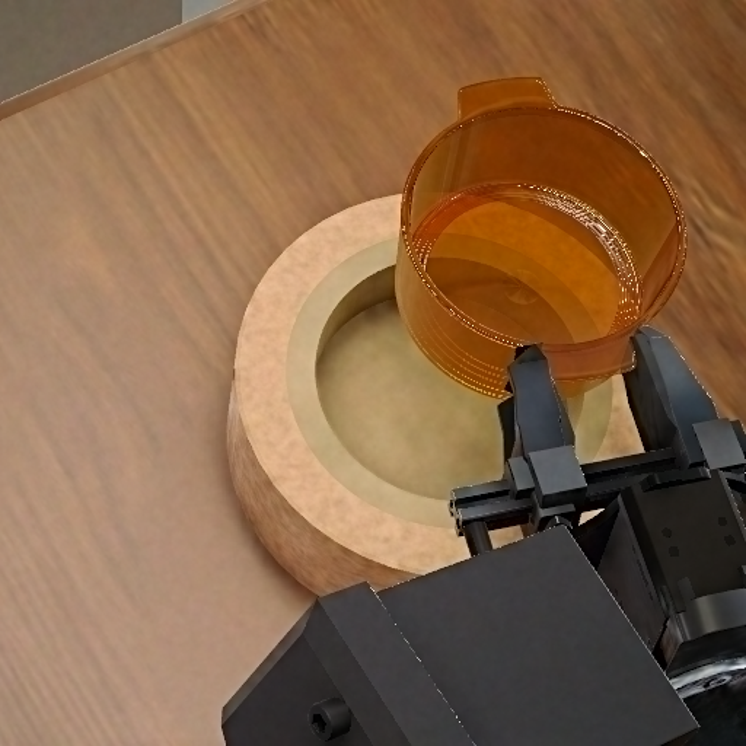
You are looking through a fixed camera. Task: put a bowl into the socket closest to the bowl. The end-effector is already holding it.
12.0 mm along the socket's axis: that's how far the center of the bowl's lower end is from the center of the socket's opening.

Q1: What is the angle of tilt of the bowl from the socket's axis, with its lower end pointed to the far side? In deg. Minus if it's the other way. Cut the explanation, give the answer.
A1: 0
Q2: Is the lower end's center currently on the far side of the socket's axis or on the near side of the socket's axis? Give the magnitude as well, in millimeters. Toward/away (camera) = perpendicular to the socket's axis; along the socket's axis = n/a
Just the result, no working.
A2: Far side, 30 mm
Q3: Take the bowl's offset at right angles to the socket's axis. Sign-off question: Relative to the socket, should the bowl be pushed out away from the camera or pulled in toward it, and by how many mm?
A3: In toward the camera, 30 mm
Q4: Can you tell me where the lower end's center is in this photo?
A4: (521, 290)
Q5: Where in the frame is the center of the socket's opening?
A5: (450, 375)
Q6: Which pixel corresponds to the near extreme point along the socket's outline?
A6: (408, 492)
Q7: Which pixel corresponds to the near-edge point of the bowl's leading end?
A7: (483, 396)
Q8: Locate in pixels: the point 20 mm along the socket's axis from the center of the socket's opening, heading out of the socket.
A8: (460, 345)
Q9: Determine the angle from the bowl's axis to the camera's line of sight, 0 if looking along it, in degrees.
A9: 31°
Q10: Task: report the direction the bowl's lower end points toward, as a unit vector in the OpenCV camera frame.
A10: [-0.11, 0.45, 0.89]
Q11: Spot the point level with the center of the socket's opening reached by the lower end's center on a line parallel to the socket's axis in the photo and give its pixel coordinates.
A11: (514, 308)
